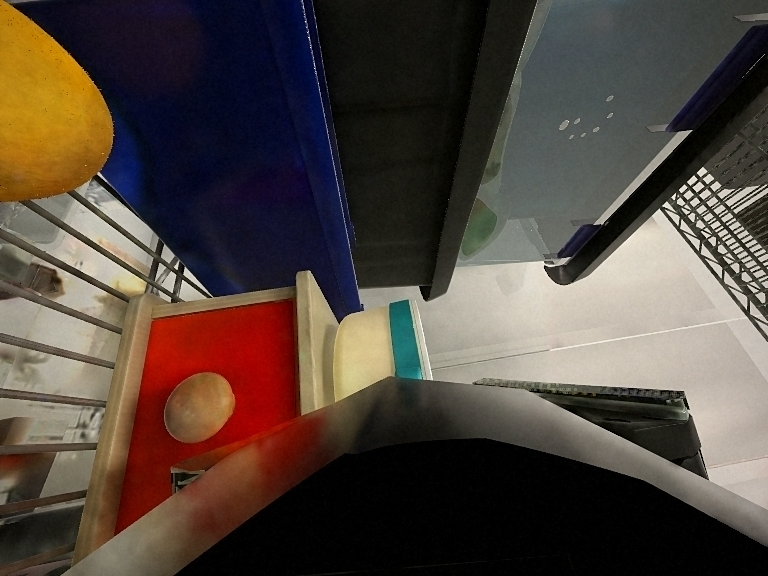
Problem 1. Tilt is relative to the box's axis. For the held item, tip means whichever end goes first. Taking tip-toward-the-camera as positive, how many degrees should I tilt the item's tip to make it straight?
8 degrees

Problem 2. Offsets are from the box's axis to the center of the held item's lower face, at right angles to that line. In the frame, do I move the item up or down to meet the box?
down

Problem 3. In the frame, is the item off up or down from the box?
up

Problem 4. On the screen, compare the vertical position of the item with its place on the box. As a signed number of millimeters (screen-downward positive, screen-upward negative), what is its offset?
-1.5 mm
